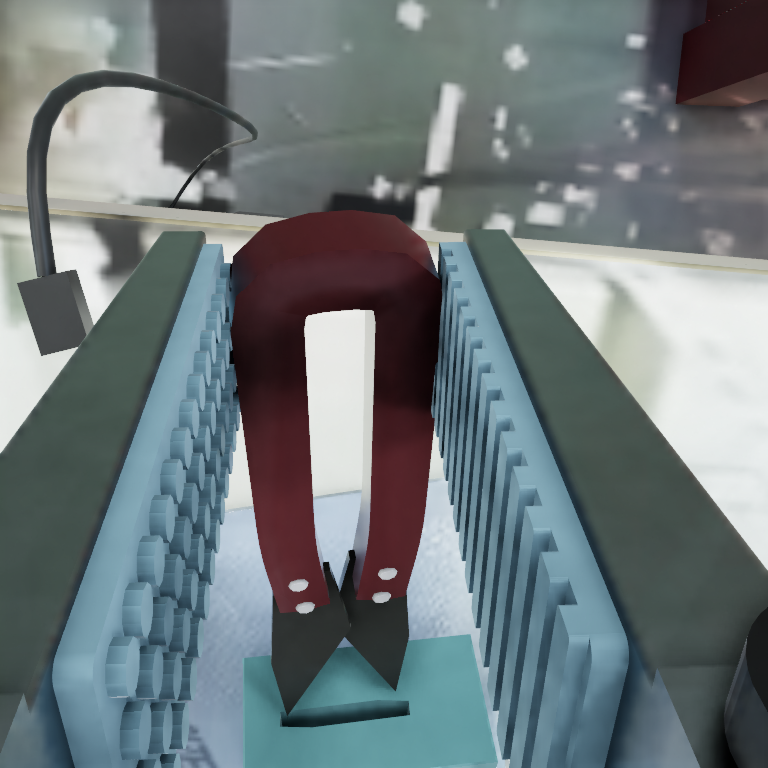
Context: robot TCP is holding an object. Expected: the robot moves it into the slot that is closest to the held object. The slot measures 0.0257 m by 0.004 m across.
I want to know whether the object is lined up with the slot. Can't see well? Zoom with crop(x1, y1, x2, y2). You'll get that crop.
crop(40, 368, 440, 768)
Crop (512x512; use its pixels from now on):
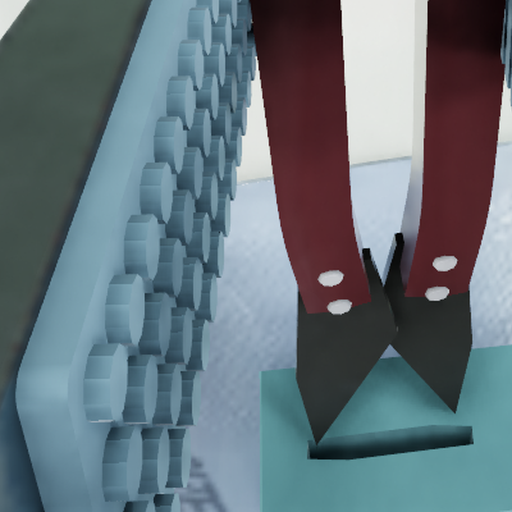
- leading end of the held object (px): [386, 424]
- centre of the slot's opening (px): [390, 442]
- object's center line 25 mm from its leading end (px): [384, 345]
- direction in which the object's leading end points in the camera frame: [-0.03, 0.71, 0.70]
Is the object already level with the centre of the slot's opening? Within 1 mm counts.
yes
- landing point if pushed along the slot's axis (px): [386, 425]
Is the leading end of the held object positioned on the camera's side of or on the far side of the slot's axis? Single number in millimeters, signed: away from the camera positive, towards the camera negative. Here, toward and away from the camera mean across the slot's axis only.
+2.7
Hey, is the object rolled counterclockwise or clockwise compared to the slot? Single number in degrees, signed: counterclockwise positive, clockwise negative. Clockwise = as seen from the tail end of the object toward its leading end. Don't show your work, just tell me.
+7
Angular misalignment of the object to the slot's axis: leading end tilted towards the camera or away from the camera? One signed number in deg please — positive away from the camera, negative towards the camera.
0
